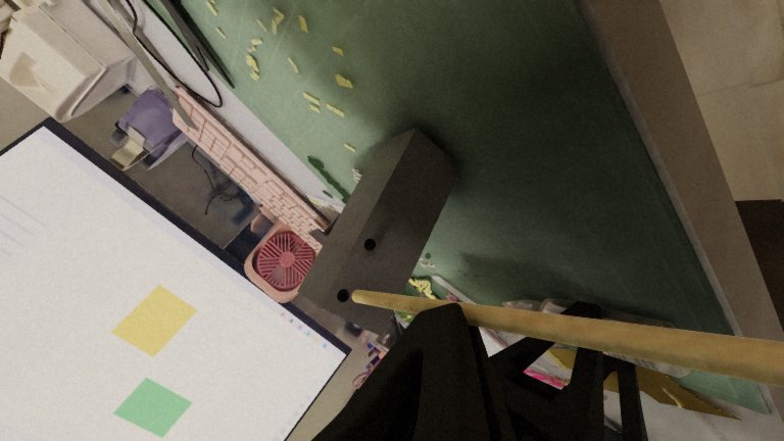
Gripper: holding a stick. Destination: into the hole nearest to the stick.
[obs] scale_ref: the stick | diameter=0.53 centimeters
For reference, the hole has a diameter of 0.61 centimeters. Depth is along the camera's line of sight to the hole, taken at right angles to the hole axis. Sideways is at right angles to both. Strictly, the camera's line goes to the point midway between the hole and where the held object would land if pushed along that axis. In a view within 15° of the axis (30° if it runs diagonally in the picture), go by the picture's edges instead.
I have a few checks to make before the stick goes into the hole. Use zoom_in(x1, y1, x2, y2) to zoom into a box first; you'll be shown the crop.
zoom_in(300, 220, 410, 330)
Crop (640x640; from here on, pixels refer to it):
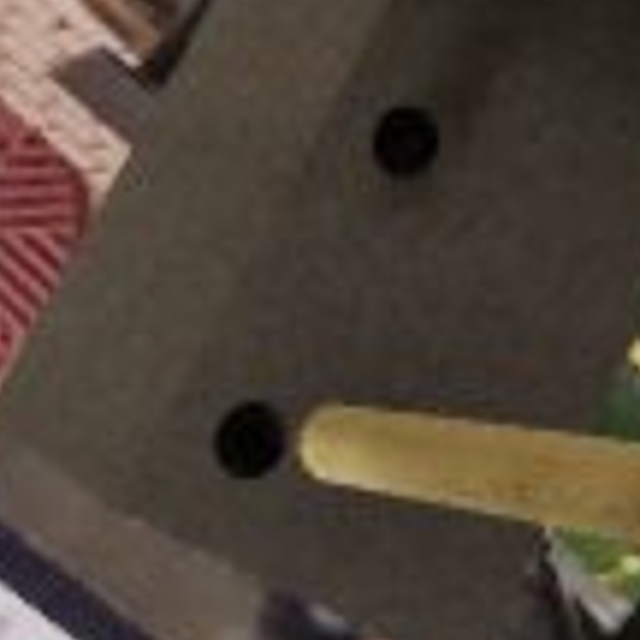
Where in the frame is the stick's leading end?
(330, 441)
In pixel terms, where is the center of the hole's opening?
(251, 440)
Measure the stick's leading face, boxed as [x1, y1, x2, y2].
[296, 404, 362, 479]
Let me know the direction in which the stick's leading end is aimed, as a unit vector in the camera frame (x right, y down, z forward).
[-0.52, 0.12, 0.84]
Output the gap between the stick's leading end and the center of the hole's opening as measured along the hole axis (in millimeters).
14 mm
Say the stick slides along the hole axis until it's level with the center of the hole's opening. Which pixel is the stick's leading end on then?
(259, 407)
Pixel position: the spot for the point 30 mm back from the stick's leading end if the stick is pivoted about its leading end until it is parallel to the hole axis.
(533, 541)
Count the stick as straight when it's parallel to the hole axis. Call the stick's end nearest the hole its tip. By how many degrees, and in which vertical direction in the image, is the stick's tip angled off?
7° down
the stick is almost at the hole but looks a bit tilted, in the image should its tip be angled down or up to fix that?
its tip should be angled up.
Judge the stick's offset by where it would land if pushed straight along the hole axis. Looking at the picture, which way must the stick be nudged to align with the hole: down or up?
Down
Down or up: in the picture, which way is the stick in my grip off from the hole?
up
